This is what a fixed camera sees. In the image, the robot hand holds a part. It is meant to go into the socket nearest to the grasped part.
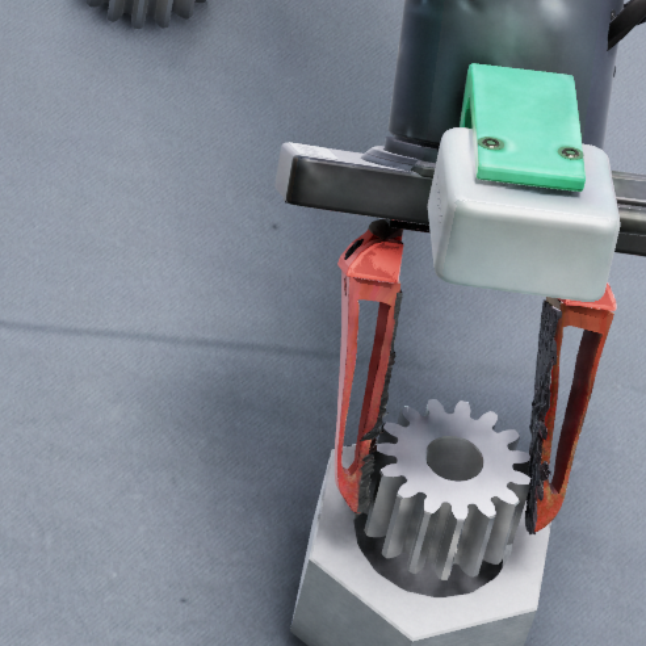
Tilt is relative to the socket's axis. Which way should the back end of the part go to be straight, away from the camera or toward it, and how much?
Toward the camera, 8 degrees.
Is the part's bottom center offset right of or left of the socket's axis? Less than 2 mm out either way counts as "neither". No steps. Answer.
neither
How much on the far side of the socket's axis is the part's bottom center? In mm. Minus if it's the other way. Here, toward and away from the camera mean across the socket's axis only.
1
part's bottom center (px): [437, 519]
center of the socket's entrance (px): [433, 527]
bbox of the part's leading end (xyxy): [360, 459, 514, 580]
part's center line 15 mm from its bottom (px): [447, 483]
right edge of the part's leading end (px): [513, 541]
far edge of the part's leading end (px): [455, 462]
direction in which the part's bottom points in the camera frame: [-0.13, 0.67, 0.73]
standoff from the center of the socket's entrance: 4 mm
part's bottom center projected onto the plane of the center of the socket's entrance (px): [435, 526]
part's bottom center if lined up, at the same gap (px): [435, 520]
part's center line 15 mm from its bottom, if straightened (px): [446, 489]
